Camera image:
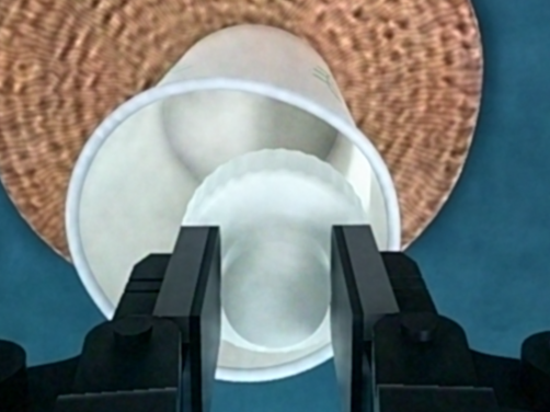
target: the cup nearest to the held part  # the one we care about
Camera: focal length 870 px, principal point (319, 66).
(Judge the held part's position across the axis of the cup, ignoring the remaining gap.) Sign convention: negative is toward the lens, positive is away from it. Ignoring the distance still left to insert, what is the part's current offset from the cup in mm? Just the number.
-5.3
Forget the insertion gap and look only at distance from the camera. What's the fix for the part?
Move it away from the camera.
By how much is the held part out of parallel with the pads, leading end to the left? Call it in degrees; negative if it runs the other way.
0
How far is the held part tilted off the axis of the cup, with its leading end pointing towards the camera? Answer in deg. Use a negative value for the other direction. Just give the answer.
-7
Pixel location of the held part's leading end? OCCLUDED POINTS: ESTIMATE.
(275, 238)
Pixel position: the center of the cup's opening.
(232, 239)
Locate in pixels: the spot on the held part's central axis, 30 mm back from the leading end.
(276, 303)
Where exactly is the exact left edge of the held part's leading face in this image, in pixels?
(181, 232)
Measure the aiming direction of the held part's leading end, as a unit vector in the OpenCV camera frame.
[-0.05, -0.18, 0.98]
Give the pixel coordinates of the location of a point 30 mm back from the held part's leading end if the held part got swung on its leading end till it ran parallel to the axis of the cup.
(273, 321)
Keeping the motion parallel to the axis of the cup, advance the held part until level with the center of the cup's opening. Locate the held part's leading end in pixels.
(276, 219)
